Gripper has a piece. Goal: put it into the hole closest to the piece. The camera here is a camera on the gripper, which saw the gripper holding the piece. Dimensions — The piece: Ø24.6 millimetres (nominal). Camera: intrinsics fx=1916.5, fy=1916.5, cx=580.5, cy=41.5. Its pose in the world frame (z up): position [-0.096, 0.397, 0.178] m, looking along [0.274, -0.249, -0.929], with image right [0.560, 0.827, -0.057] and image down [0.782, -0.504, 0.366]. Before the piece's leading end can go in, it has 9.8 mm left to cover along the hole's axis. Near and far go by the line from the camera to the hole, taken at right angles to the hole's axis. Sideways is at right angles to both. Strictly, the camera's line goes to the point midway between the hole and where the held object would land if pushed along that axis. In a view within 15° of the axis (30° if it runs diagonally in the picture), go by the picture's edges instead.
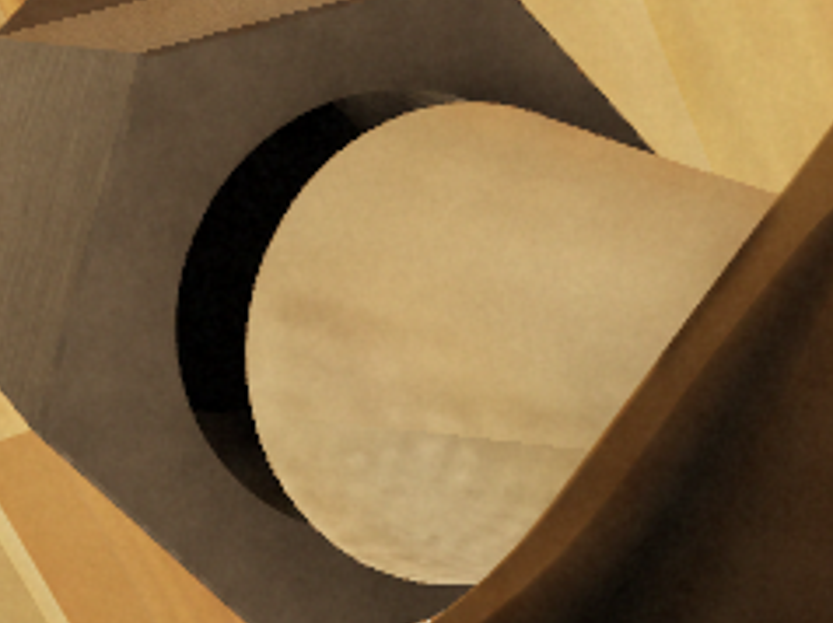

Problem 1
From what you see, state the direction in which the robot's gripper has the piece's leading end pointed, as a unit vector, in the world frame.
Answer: [0.00, -0.66, -0.75]

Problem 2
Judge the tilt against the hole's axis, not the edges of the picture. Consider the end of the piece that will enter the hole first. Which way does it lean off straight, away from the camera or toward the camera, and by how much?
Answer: Toward the camera, 2.7°

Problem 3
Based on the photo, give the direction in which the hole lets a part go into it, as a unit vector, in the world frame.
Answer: [0.00, -0.57, -0.82]

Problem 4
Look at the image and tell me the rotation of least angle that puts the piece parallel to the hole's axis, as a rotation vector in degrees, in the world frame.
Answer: [7, 0, 0]

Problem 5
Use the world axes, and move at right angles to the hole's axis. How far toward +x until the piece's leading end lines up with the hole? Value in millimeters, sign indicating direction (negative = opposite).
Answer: 0

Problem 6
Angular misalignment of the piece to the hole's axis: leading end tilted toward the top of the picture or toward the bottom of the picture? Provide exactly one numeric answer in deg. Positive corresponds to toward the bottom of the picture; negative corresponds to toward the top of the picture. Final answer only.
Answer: 6.0

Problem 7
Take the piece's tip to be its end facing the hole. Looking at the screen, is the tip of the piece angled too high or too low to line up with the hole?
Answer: Too low

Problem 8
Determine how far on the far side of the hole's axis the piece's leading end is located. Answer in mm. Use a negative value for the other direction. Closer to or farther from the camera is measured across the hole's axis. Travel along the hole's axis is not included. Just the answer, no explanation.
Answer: 0

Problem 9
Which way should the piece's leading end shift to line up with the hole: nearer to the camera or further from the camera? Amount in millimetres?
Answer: 0 mm

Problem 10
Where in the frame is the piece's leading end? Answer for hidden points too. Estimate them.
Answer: (466, 339)

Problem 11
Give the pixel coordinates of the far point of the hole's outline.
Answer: (581, 390)

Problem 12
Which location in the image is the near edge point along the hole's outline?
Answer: (197, 226)

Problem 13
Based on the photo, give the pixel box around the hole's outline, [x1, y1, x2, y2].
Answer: [175, 89, 599, 534]

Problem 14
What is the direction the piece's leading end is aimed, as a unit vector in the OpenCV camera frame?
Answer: [-0.50, 0.06, 0.87]

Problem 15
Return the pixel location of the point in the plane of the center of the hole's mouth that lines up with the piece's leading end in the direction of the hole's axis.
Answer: (403, 312)
